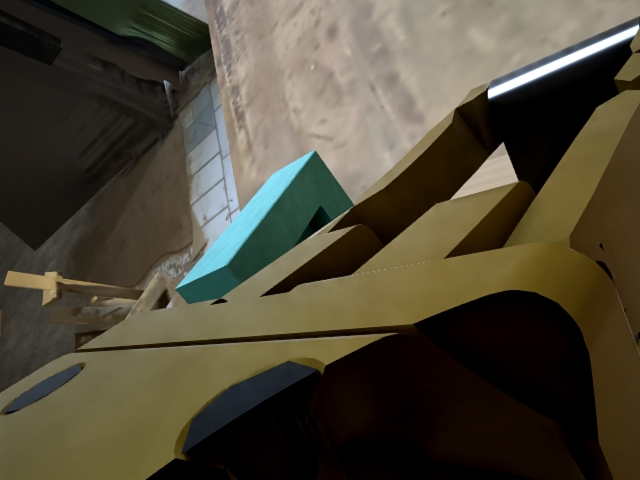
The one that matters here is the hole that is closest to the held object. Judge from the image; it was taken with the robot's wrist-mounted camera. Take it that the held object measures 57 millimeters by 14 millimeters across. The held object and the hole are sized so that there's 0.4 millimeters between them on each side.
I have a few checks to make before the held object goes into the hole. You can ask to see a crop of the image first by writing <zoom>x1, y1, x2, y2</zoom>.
<zoom>210, 130, 410, 330</zoom>
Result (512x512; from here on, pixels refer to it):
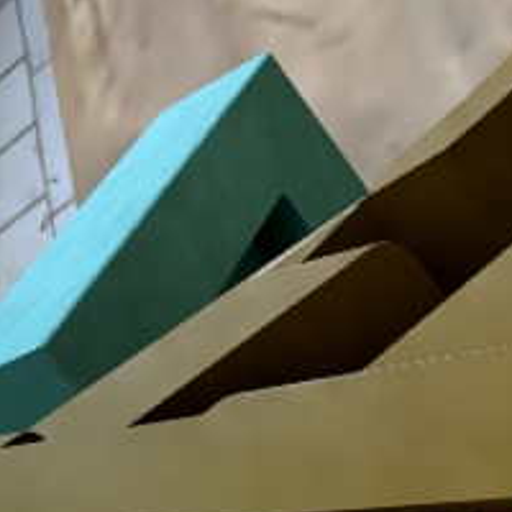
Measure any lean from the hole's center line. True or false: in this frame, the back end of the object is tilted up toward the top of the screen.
False
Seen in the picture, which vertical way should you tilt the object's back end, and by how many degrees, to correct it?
Up, 6°
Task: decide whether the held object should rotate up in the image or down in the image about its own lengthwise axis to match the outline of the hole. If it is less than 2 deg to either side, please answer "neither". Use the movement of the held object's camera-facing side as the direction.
Down
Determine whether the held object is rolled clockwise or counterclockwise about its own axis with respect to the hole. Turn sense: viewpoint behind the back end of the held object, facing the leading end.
Clockwise
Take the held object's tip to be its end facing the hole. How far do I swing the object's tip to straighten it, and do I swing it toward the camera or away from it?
10°, toward the camera
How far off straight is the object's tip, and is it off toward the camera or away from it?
10°, away from the camera
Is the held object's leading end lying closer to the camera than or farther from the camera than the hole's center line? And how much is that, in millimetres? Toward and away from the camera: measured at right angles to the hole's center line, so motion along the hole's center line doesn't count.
11 mm closer
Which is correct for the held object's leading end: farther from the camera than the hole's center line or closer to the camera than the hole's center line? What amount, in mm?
11 mm closer
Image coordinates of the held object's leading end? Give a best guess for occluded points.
(323, 267)
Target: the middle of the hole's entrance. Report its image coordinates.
(258, 290)
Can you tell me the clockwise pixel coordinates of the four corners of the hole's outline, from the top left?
(283, 191), (320, 242), (229, 404), (183, 347)
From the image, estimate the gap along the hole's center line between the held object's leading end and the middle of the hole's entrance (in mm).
24
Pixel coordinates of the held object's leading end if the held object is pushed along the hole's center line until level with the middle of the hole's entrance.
(231, 308)
